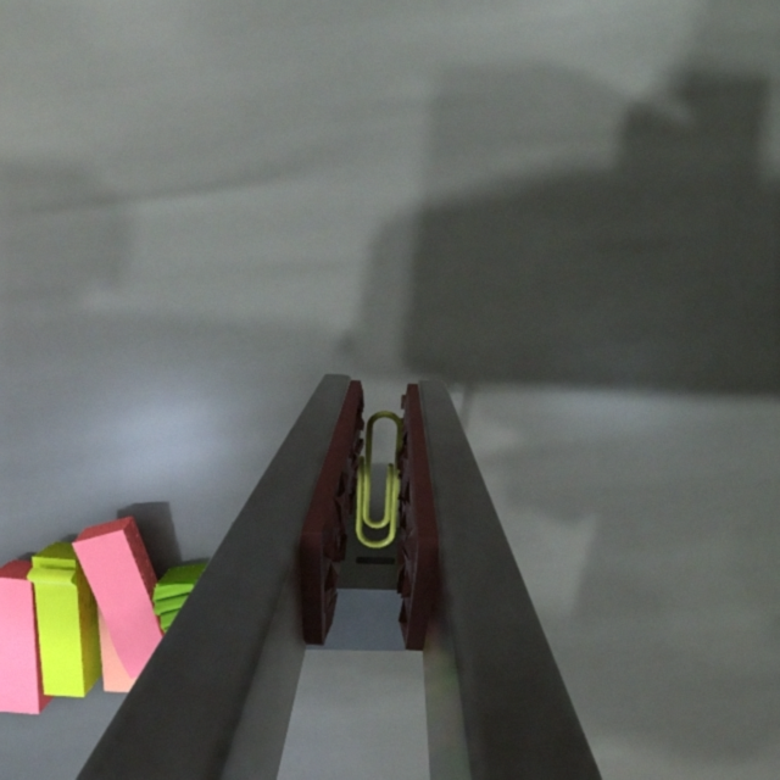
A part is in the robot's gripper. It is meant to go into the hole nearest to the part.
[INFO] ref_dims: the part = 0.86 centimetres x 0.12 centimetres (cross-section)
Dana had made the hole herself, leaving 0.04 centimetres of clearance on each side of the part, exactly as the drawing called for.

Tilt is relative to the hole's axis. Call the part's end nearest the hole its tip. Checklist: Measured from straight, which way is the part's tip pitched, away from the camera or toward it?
The tip is pitched 4° toward the camera.
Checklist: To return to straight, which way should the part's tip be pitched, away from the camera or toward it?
The tip should be pitched 4° away from the camera.
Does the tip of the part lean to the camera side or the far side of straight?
It leans to the camera side, by 4°.
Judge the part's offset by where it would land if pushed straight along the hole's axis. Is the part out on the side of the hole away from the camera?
No
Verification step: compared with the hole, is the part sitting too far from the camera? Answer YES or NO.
NO
